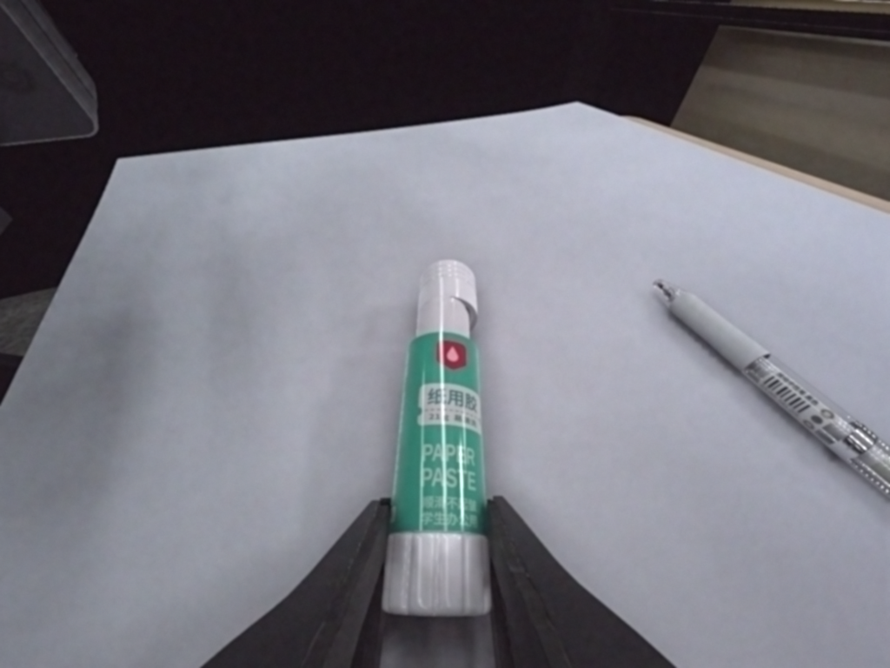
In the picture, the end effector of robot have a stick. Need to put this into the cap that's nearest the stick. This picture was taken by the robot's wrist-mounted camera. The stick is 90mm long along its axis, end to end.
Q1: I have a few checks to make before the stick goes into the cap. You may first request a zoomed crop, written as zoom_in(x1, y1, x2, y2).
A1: zoom_in(320, 260, 610, 550)
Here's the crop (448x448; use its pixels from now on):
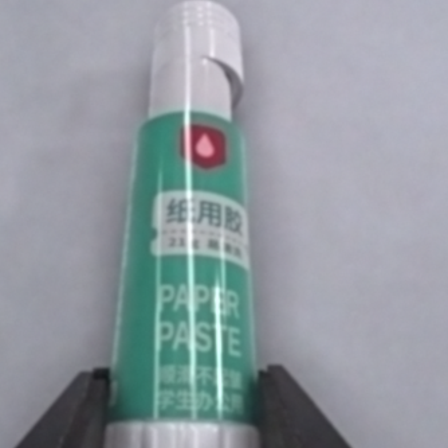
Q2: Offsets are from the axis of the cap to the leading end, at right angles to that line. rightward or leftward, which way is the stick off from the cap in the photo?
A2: leftward
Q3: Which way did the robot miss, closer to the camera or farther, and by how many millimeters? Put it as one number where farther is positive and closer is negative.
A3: -9.0 mm
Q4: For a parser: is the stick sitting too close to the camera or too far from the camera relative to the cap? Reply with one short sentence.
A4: It is too close to the camera.
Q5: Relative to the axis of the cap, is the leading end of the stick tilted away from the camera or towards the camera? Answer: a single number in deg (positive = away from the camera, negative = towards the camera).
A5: -6
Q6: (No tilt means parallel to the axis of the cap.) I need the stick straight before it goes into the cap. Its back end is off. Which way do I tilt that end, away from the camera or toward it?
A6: Toward the camera.
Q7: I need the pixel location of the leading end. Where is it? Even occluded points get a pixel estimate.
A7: (190, 79)
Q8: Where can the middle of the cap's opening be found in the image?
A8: (196, 91)
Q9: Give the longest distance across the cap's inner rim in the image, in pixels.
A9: 77
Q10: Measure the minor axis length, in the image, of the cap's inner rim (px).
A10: 55
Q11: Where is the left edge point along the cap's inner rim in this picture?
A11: (158, 91)
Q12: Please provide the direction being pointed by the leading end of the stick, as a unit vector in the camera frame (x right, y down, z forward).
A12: [0.02, -0.80, 0.60]
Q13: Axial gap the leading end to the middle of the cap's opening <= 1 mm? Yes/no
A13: no
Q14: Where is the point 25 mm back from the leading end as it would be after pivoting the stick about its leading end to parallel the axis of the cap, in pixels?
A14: (189, 158)
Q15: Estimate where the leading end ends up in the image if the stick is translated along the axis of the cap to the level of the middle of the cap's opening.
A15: (191, 66)
